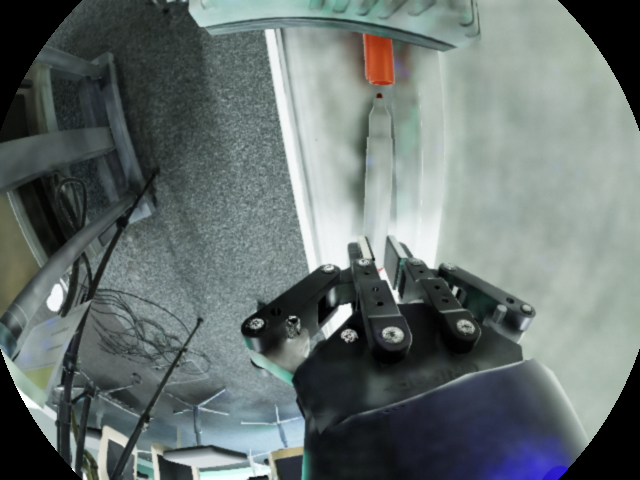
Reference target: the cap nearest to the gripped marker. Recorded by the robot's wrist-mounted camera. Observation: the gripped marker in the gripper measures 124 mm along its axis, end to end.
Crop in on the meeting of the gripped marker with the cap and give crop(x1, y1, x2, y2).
crop(320, 50, 420, 150)
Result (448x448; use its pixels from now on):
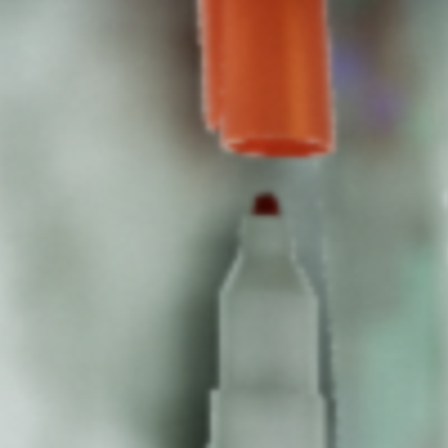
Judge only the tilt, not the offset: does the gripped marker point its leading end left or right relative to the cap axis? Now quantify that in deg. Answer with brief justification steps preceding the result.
Leading end at (266,194)
30 mm back along its center line: (267,393)
If it were straight, that would be at (268,394)
The difference has a component of 0.7 px left
At about 6.93 px/mm, that's 0.7 / 6.93 = 0.1 mm
Its rear end leans asin(0.1 / 30) = 0° that way
Final answer: 0 deg
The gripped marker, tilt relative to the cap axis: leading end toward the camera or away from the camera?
away
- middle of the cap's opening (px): (278,147)
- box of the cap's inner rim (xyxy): [228, 138, 328, 155]
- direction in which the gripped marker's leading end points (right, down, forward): [-0.01, -0.94, -0.35]
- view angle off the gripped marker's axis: 74 deg
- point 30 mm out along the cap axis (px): (281,349)
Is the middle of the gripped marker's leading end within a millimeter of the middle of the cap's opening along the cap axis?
no
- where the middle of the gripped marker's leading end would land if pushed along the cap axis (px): (264,150)
